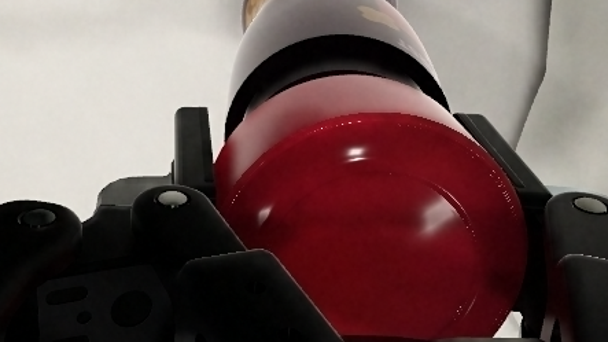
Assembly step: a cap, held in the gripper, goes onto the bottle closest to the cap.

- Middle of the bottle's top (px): (340,166)
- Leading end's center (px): (343,207)
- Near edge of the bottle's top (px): (326,69)
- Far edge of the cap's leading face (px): (362,327)
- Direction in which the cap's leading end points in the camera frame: [-0.02, -0.30, 0.95]
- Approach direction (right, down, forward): [0.08, -0.38, 0.92]
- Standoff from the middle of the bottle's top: 22.7 mm
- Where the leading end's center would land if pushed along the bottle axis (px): (335,151)
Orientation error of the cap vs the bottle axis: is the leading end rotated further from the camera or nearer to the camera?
Further
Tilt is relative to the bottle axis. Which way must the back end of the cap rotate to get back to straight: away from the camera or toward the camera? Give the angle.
Away from the camera, 3.7°
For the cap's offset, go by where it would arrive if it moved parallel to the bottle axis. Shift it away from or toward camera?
Away
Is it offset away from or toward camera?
Toward
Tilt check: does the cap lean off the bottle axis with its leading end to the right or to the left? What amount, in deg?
Left, 6.9°
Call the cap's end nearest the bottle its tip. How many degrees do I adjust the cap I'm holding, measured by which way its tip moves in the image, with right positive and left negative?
6.9°
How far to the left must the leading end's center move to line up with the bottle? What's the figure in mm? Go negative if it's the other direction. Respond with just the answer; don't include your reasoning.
-0.6
